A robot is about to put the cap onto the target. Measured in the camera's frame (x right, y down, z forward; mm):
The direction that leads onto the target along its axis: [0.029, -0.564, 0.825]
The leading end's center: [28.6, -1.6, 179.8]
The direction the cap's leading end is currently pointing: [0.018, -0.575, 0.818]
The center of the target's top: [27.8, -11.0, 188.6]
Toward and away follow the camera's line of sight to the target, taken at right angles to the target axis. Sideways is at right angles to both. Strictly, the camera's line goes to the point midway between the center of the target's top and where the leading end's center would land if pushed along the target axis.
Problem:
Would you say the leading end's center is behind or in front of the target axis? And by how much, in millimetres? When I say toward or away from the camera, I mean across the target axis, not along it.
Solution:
3.0 mm behind
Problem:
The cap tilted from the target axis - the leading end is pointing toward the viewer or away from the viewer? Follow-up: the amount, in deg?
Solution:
1° toward
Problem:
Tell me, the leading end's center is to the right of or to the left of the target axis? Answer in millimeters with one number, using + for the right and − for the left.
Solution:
0.5
